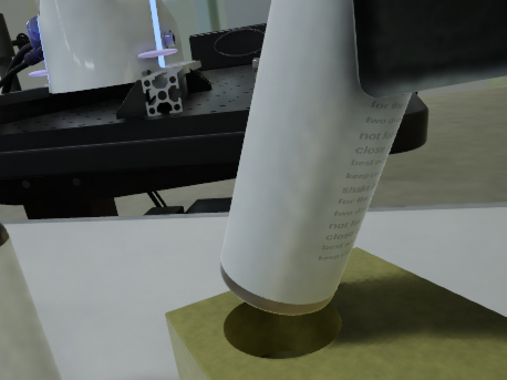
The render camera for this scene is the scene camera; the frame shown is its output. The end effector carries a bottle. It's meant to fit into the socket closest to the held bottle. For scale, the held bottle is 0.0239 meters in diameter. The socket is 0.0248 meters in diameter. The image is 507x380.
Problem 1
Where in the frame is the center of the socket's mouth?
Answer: (280, 321)
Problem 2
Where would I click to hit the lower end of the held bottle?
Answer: (274, 282)
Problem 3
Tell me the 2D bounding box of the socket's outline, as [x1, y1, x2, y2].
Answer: [223, 292, 341, 358]
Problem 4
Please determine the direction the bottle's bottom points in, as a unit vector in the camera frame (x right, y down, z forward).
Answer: [-0.16, 0.83, 0.53]
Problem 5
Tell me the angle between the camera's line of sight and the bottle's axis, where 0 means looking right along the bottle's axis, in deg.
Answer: 57
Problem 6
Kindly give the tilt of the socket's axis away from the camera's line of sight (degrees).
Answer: 56
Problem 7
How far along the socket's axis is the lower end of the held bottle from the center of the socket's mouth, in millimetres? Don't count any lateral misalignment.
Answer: 9.6 mm
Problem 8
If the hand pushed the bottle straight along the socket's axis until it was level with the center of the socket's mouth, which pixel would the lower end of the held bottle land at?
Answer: (278, 321)
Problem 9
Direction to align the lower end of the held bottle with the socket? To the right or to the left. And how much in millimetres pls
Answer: 0.4 mm right
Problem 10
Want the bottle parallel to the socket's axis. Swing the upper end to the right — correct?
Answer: No
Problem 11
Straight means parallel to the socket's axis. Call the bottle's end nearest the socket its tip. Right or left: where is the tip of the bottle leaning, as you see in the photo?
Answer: left
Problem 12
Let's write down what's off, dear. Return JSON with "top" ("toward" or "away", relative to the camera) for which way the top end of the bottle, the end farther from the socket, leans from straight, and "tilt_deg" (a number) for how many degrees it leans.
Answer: {"top": "toward", "tilt_deg": 6}
